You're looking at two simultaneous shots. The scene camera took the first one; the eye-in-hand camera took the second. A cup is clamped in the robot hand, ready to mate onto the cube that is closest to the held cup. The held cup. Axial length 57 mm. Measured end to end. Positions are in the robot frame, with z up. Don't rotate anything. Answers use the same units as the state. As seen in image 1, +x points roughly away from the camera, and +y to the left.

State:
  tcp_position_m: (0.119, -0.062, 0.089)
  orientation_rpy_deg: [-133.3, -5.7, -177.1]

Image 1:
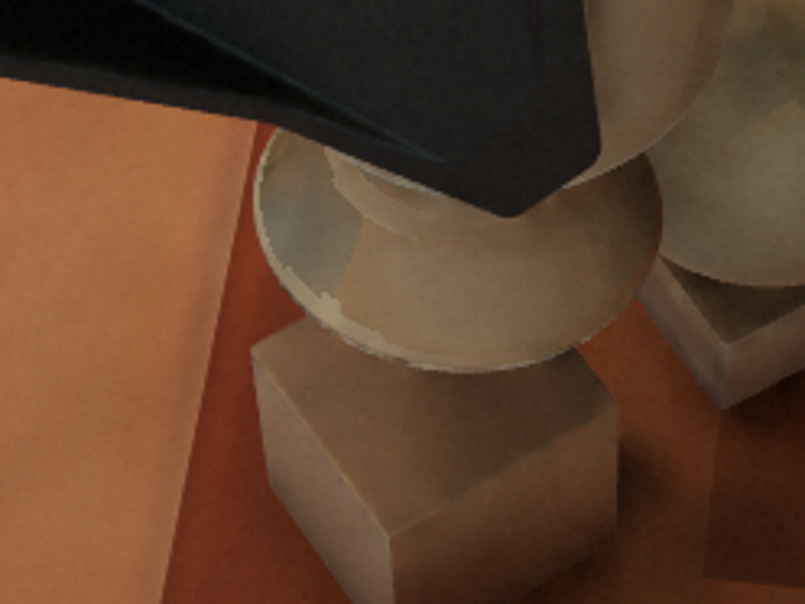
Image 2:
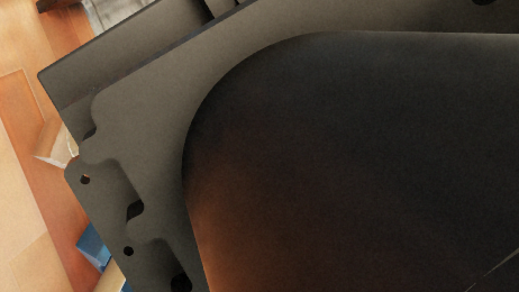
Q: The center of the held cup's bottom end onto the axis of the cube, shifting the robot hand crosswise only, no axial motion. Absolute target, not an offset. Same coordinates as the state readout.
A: (0.115, -0.059, 0.089)

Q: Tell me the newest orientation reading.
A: [-133.3, -5.7, -177.1]
